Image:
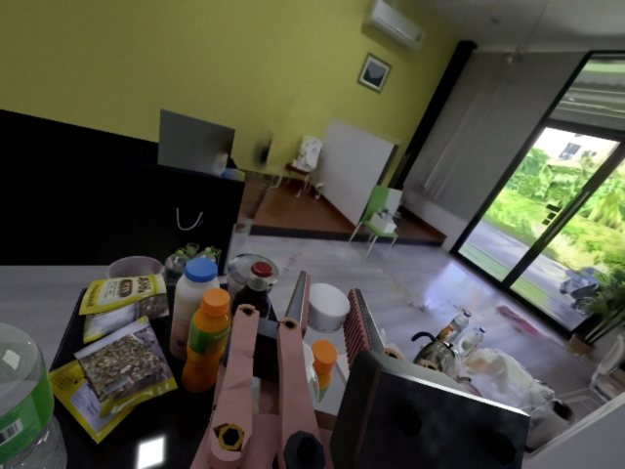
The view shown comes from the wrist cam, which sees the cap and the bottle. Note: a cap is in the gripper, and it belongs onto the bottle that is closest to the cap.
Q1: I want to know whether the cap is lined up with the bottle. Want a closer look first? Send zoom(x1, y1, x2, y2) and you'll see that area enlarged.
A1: zoom(250, 290, 380, 420)
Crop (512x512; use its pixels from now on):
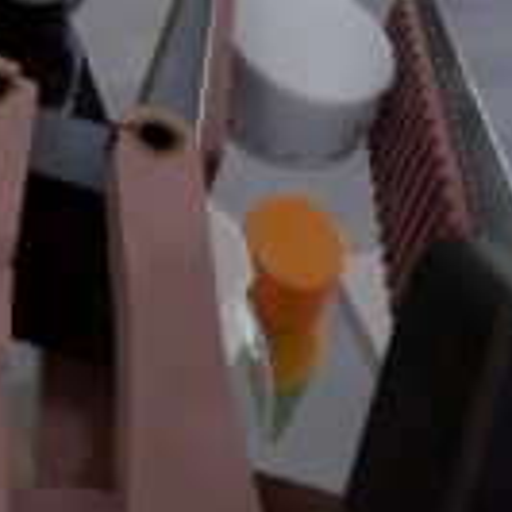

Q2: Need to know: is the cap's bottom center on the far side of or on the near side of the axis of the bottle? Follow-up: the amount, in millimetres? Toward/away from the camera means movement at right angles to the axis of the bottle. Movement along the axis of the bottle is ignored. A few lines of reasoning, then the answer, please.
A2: Bottom at (280, 96), bottle at (188, 252)
Gap along the axis ≈ 35.1 mm
Pushed straight on, it lands at (216, 229)
Its miss has a component of 33.7 px to the far side
Scale that way ≈ 4.61 px/mm
Offset = 33.7 / 4.61 = 7.3 mm
So: Far side, 7.3 mm

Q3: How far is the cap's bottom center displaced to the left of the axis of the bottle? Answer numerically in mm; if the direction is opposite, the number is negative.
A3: -2.8
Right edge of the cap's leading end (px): (362, 139)
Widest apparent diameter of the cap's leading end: 183 px
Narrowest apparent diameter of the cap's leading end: 123 px
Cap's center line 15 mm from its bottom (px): (311, 30)
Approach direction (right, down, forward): [-0.32, 0.84, 0.44]
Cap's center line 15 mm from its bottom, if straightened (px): (311, 31)
